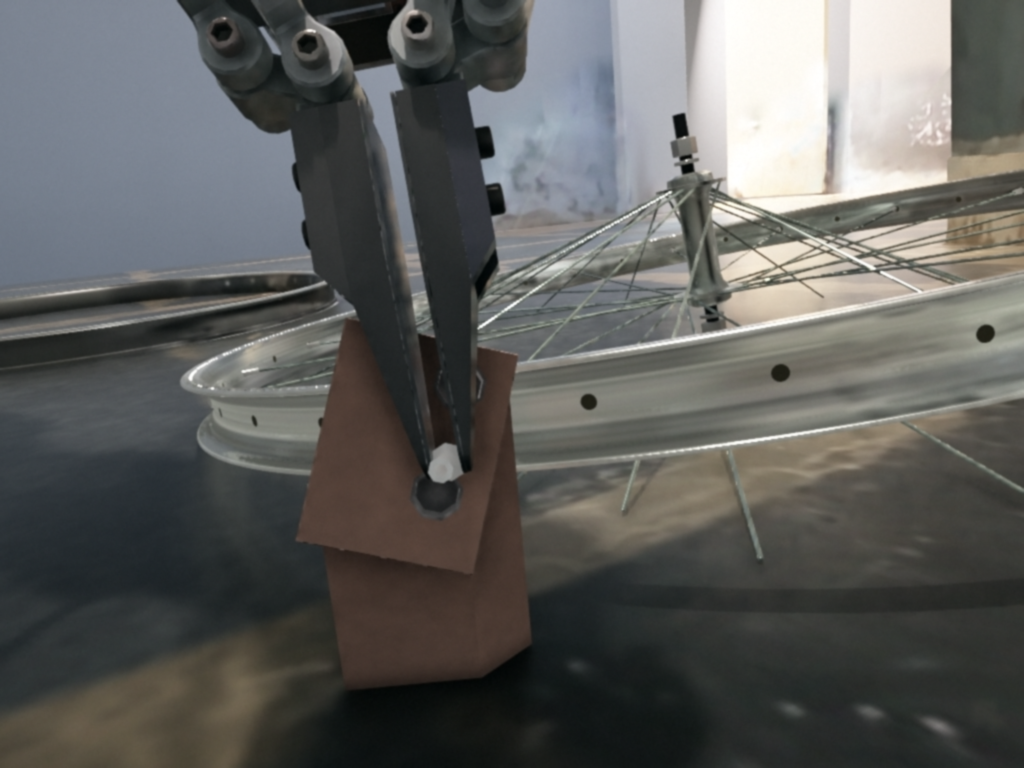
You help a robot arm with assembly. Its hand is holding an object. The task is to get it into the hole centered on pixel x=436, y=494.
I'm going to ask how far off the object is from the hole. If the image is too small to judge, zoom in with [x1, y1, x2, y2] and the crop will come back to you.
[320, 370, 510, 560]
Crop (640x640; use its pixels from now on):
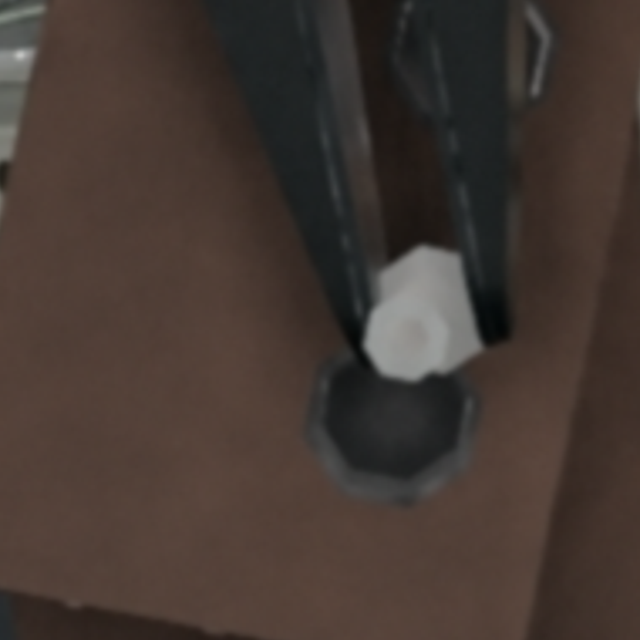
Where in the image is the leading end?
(436, 305)
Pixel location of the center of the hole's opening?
(393, 417)
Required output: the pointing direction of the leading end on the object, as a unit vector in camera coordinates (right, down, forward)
[0.02, -0.02, 1.00]
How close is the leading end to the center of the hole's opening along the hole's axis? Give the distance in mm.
Unclear from nearly end-on: probably 15 to 31 mm. A side view would help.
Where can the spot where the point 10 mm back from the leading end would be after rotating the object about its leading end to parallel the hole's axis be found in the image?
(438, 318)
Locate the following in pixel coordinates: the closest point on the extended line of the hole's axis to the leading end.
(390, 463)
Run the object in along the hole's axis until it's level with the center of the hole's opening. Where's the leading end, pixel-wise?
(432, 284)
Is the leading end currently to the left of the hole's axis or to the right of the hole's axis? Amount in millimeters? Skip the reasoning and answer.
Right, 2.2 mm
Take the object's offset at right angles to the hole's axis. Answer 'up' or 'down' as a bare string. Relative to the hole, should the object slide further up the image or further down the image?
down
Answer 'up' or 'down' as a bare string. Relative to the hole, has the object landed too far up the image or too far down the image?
up
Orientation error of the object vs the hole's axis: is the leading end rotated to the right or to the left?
Right
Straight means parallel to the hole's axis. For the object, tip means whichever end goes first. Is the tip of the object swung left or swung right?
It's swung right.
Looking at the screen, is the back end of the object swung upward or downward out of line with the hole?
downward
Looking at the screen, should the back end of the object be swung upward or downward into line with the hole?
upward
